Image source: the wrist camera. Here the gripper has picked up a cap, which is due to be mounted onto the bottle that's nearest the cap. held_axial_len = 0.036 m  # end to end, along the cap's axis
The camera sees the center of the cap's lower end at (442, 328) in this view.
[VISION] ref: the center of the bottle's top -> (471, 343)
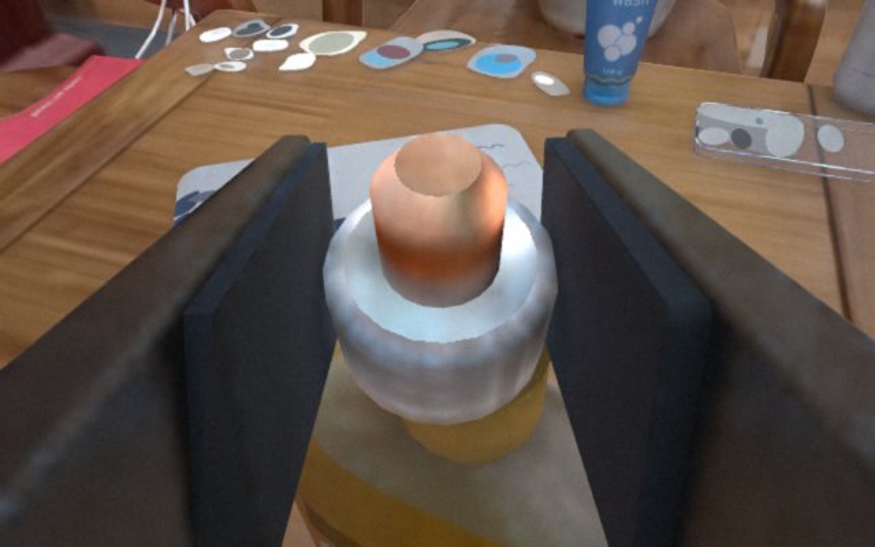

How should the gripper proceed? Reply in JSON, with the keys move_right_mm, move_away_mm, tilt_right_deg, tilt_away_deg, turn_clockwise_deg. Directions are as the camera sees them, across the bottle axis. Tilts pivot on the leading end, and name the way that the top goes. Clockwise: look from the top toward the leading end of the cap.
{"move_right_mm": 4.6, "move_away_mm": 0.1, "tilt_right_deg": -1, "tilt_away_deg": 11, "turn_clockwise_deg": 0}
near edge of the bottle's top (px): (473, 412)
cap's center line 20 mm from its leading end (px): (440, 252)
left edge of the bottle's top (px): (392, 343)
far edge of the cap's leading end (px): (443, 247)
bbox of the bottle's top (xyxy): [392, 285, 551, 411]
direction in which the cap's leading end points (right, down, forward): [0.02, 0.56, 0.83]
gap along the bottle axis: 3.8 mm
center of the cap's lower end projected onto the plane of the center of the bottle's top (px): (442, 343)
